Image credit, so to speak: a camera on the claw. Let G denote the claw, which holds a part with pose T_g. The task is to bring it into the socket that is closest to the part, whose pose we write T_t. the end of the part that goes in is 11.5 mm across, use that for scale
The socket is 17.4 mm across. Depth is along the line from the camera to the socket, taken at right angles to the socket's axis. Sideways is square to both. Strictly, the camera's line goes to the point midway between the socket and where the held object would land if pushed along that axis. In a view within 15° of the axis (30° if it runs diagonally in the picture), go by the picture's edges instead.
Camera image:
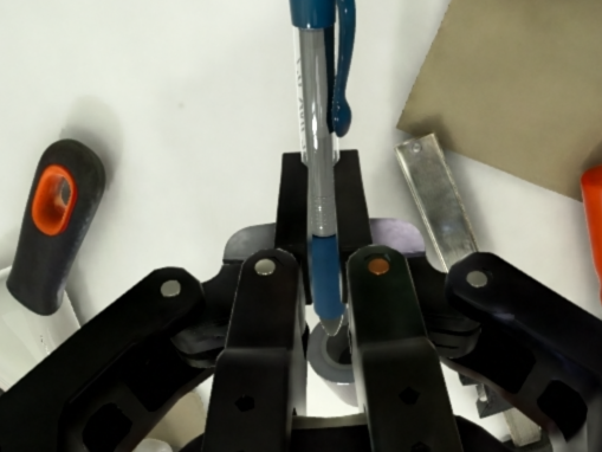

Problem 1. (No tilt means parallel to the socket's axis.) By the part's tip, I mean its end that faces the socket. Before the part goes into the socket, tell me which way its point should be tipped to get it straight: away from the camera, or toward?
Away

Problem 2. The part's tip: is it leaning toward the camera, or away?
toward

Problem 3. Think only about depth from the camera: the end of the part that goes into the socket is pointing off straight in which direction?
Toward the camera

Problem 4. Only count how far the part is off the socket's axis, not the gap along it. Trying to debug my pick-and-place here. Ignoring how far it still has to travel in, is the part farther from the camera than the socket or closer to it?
Farther

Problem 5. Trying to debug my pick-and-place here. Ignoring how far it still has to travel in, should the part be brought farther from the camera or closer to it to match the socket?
Closer

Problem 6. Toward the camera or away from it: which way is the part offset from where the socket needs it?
Away

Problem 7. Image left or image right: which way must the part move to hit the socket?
Image right

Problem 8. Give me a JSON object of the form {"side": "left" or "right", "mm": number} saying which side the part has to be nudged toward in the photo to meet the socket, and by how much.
{"side": "right", "mm": 3}

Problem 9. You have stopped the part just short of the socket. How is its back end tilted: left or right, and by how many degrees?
Right, 16°

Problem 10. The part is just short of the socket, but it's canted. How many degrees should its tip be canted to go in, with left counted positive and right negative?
-16°

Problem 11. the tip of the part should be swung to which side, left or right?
right
